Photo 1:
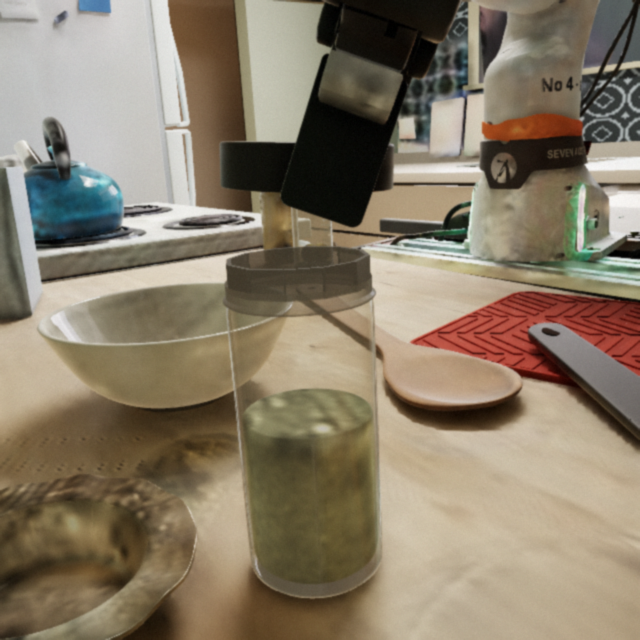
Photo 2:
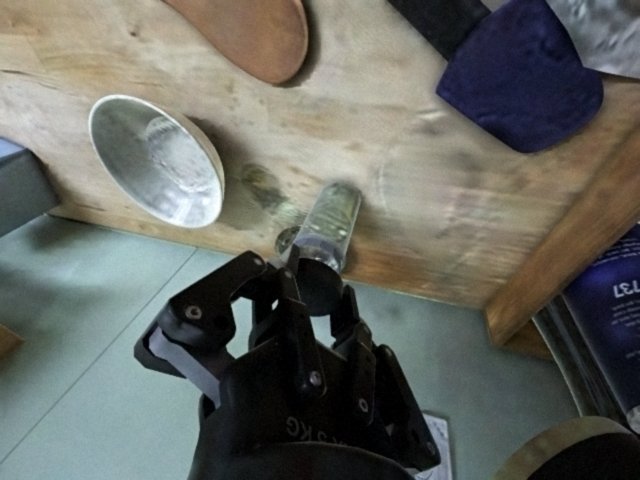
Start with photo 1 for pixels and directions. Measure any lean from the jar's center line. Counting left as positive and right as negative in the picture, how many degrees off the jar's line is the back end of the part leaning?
-4°
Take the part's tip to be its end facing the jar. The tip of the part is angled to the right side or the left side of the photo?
It is angled to the left side.
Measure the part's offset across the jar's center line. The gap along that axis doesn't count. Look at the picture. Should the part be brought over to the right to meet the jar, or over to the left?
left
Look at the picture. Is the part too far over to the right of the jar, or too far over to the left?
right
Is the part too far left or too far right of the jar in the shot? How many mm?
Right, 4.4 mm
